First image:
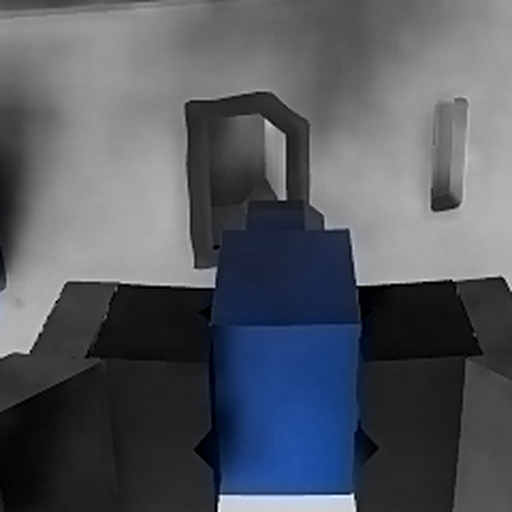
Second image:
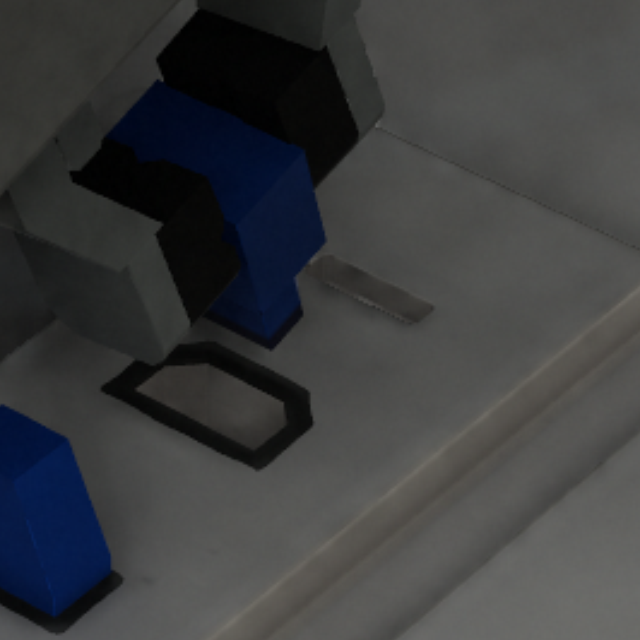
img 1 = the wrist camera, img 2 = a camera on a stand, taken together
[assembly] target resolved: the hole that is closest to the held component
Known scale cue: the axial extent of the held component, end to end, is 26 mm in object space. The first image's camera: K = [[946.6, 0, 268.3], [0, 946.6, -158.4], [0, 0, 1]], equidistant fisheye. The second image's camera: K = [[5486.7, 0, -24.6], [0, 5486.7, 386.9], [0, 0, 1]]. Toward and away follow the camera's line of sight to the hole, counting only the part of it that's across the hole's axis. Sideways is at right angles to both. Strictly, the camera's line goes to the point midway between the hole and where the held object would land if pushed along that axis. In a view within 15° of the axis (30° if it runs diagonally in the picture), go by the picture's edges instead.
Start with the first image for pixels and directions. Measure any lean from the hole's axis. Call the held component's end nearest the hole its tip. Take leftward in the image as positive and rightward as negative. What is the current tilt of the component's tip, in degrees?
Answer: -14.9°
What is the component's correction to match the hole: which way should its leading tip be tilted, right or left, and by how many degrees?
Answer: Left, 14.9 degrees
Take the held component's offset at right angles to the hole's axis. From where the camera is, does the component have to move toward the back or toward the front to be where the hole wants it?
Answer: front
